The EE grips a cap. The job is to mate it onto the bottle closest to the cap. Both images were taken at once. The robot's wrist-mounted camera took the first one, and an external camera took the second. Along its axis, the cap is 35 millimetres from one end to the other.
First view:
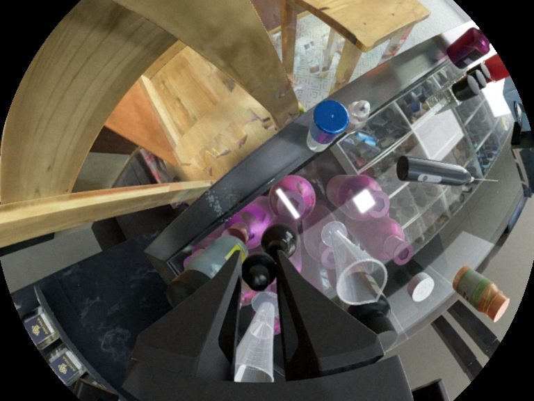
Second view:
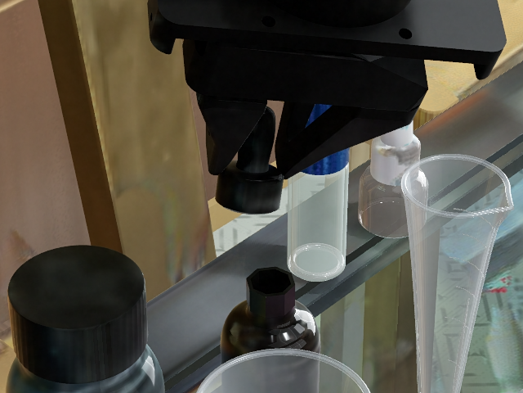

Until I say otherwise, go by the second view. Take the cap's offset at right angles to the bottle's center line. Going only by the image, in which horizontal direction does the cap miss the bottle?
Leftward
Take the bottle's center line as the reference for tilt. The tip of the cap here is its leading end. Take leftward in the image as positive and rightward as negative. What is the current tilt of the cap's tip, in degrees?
8°
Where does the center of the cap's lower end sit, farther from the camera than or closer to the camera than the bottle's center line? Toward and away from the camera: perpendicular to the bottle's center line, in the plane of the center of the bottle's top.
Farther
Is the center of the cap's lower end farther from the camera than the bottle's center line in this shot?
Yes
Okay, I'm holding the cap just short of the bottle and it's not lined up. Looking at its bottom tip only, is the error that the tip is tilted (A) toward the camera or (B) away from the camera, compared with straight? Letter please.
A
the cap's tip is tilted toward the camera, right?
yes
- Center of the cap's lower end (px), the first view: [259, 267]
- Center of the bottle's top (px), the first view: [275, 253]
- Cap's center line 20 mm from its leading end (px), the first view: [258, 275]
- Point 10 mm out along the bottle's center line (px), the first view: [274, 258]
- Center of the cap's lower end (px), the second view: [247, 204]
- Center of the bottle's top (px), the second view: [270, 281]
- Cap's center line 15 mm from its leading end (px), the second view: [252, 162]
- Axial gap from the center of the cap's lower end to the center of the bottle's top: 31.3 mm
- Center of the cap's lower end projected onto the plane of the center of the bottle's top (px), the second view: [247, 278]
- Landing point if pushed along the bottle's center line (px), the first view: [266, 249]
